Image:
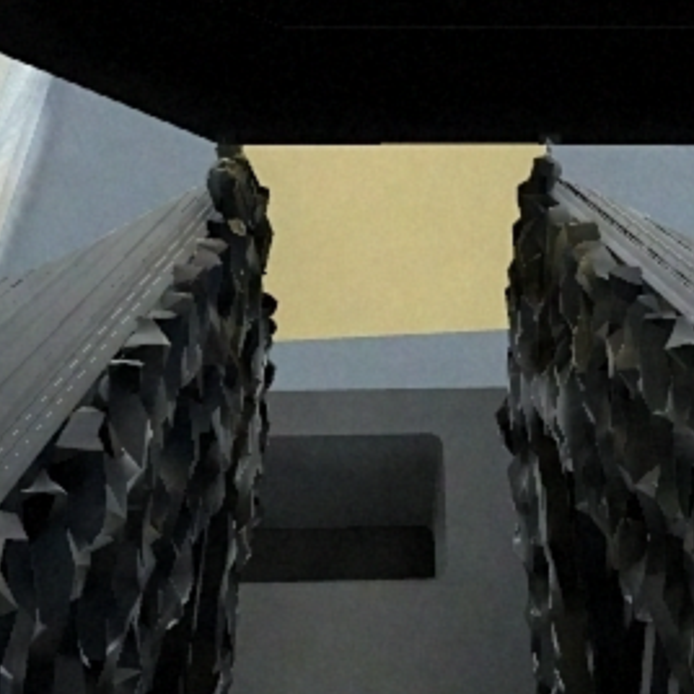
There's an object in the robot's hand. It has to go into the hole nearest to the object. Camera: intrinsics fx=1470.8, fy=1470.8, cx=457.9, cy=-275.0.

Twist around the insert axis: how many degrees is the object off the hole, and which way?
2°, counterclockwise
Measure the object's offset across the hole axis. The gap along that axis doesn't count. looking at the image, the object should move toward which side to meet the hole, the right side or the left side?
the left side
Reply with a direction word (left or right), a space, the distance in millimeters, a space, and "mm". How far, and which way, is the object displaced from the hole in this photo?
right 5.2 mm
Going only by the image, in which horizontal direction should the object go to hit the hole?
Leftward
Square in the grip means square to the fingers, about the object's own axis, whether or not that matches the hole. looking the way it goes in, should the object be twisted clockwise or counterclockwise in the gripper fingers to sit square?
clockwise
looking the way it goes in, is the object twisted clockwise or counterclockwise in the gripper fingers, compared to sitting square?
counterclockwise
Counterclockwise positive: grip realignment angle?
-3°
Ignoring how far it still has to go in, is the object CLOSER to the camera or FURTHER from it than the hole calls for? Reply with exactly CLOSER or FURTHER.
FURTHER
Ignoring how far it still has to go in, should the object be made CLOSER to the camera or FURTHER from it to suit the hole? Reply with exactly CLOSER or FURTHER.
CLOSER
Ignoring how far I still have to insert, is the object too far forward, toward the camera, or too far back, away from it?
It's too far back.
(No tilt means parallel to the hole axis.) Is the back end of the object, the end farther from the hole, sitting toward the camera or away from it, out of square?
Away from it
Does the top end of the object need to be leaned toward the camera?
Yes
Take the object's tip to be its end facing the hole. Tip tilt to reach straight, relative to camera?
7° away from the camera.
